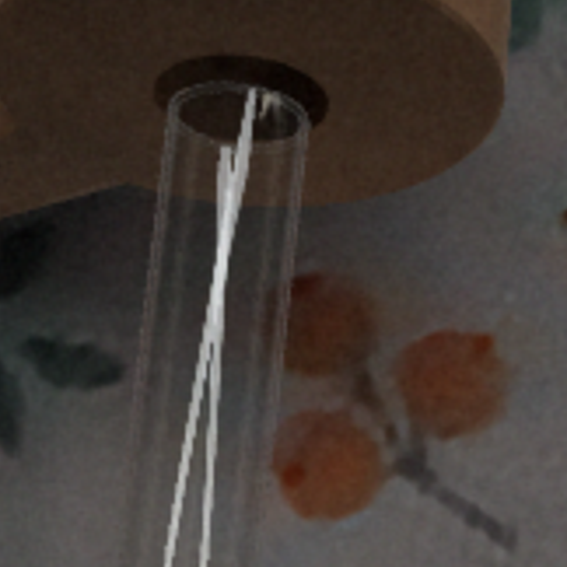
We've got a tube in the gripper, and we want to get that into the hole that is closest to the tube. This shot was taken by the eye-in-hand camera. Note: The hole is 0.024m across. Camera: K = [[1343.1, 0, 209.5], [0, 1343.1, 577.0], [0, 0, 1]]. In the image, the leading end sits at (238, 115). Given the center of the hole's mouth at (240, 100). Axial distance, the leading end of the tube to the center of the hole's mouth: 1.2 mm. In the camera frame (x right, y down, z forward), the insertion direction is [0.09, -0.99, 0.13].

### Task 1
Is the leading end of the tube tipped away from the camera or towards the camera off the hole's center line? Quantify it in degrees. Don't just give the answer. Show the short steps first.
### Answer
If it were straight, the tube would be seen about 63° from end-on
It's seen about 65° from end-on
Its back end leans 65 - 63 = 2° away from the camera, so its leading end points towards the camera
=> 2° towards
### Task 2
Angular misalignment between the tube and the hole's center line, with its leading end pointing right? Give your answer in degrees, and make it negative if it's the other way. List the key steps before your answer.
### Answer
Leading end at (238, 115)
50 mm back along its center line: (197, 470)
If it were straight, that would be at (204, 469)
The difference has a component of 7.5 px left
At about 7.5 px/mm, that's 7.5 / 7.5 = 1.0 mm
Its back end leans asin(1.0 / 50) = 1° that way, so its leading end points right
=> 1
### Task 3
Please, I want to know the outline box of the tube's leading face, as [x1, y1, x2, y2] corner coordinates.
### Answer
[167, 80, 310, 146]
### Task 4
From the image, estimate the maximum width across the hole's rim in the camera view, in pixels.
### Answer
176
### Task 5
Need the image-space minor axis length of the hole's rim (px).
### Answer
86
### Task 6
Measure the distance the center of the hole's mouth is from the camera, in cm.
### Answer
19.5 cm
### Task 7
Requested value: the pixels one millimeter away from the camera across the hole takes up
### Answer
3.6
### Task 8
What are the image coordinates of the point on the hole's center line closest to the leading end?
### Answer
(239, 109)
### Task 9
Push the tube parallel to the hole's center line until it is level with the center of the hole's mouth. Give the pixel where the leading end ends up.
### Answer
(239, 106)
